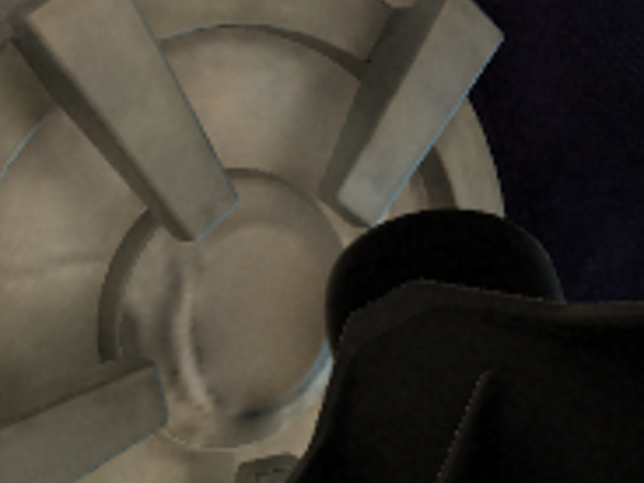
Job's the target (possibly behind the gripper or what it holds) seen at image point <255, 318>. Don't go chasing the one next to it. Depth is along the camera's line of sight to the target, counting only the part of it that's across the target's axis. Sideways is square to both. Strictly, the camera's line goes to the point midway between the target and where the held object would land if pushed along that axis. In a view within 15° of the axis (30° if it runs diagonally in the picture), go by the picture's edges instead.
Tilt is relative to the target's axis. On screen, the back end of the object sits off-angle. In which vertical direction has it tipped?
Down
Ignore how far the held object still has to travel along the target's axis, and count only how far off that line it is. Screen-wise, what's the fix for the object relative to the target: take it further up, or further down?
Take it further down on the screen.
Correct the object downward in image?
Yes
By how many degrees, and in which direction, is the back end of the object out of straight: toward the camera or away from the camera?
19°, toward the camera
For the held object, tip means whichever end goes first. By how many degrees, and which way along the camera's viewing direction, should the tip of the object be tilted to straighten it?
19° toward the camera
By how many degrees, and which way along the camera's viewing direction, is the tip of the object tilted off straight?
19° away from the camera
